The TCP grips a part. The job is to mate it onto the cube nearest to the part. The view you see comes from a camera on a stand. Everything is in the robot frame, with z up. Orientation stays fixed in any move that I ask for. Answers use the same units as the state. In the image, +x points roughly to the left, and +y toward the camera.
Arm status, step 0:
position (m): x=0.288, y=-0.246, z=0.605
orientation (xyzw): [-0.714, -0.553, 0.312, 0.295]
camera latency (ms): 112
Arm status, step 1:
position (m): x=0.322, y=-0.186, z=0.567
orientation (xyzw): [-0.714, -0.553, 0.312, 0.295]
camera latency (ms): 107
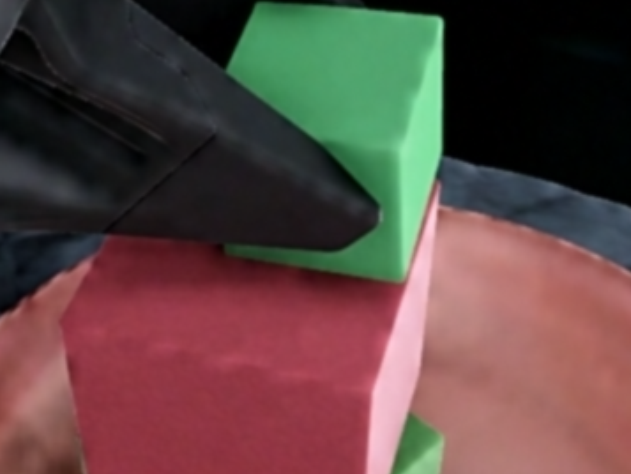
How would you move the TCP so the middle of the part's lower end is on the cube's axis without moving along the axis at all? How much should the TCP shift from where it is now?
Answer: x=0.013, y=0.003, z=0.000
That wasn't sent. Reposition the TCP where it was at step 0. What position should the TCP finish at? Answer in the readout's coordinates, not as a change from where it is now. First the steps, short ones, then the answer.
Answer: Now at x=0.322, y=-0.186, z=0.567
Move by x=-0.034, y=-0.060, z=0.038
x: 0.322 - 0.034 = 0.288
y: -0.186 - 0.060 = -0.246
z: 0.567 + 0.038 = 0.605
=> x=0.288, y=-0.246, z=0.605
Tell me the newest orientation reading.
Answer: [-0.714, -0.553, 0.312, 0.295]
